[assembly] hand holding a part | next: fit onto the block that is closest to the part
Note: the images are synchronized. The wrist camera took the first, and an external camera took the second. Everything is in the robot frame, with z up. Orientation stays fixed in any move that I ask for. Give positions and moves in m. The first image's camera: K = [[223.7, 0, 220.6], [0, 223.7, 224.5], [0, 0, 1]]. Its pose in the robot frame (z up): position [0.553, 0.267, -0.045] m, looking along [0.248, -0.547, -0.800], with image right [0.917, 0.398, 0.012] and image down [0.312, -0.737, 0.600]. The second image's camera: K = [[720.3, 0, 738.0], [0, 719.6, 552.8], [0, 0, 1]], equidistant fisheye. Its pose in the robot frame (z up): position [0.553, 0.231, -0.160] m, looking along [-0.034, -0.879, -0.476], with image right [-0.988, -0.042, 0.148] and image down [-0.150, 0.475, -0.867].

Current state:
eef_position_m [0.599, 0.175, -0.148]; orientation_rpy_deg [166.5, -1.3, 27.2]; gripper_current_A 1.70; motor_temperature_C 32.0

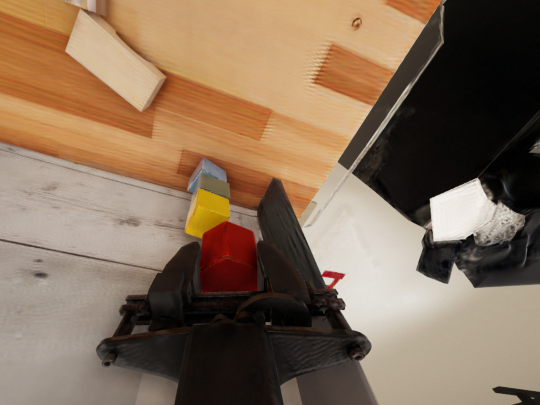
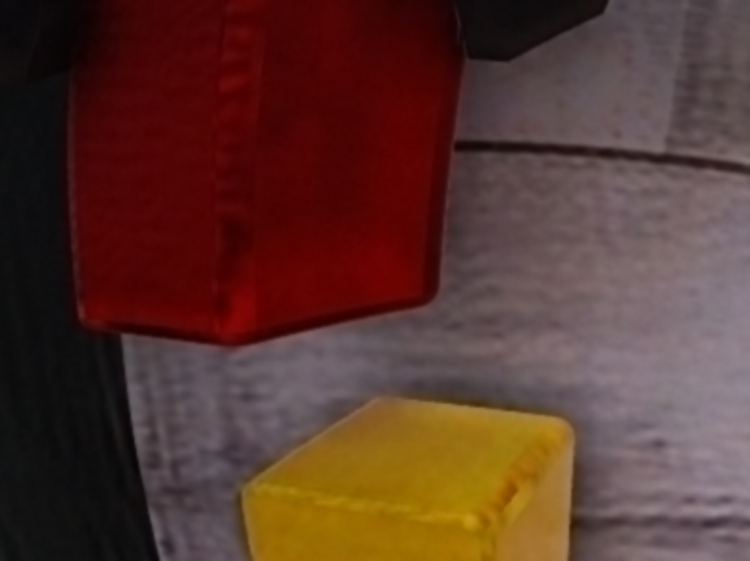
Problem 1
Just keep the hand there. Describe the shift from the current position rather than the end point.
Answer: [0.000, 0.000, 0.000]

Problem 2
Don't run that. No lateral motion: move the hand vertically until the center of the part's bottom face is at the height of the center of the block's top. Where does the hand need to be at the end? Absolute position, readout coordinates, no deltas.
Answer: [0.599, 0.175, -0.165]
